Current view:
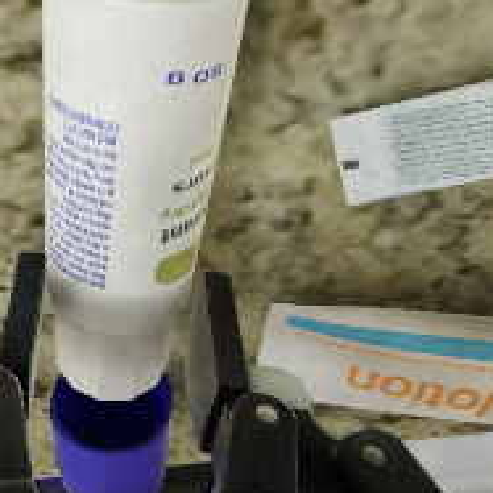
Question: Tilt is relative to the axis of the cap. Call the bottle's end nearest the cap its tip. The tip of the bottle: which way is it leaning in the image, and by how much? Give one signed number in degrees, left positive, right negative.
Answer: 4.2°
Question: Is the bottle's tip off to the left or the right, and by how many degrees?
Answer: The left, 4.2°
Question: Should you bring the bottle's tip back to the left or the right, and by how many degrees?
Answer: The right, 4.2°
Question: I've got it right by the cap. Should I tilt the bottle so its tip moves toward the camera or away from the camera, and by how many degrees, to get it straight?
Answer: Tip toward the camera, 6.2°
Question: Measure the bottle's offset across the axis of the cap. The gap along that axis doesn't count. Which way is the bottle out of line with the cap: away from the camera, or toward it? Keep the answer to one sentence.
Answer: It is out of line away from the camera.
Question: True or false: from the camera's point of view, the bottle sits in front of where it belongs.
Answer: False
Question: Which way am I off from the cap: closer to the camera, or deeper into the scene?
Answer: Deeper into the scene.
